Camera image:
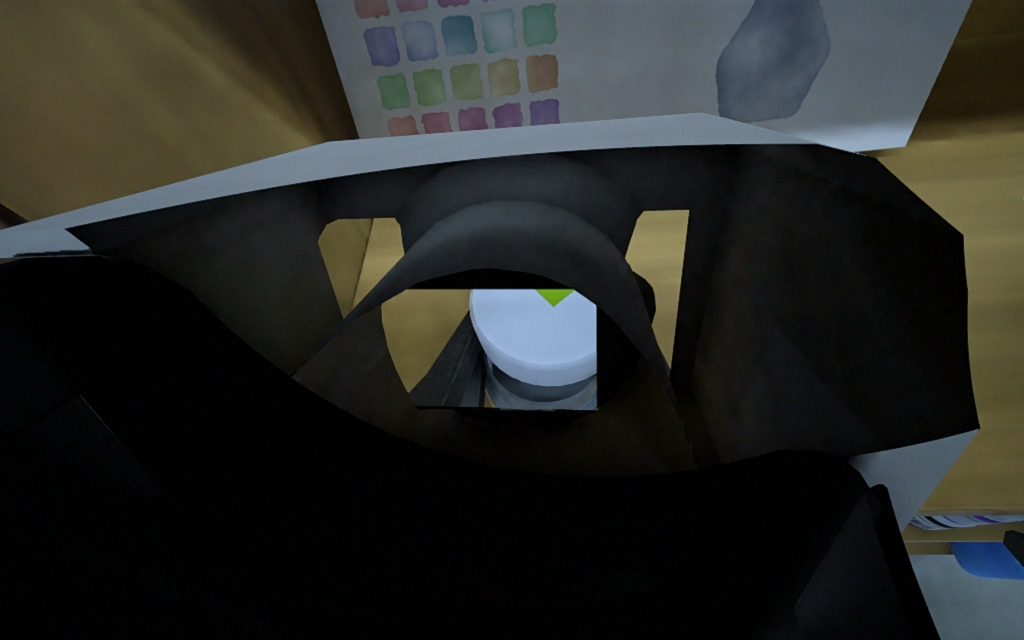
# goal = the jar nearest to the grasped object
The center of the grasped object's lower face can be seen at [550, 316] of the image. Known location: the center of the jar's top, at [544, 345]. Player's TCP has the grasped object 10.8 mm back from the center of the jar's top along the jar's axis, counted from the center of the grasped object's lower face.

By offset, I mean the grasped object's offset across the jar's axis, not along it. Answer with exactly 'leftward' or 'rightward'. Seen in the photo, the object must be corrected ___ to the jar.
leftward
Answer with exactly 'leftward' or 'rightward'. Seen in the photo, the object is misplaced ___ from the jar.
rightward
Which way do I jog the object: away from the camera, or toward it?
toward
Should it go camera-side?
Yes.
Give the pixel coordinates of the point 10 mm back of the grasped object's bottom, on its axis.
[549, 299]
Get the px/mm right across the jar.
3.0
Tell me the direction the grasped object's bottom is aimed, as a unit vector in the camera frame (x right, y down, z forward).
[0.12, 0.48, 0.87]
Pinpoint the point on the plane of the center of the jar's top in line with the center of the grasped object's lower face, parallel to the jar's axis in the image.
[551, 332]
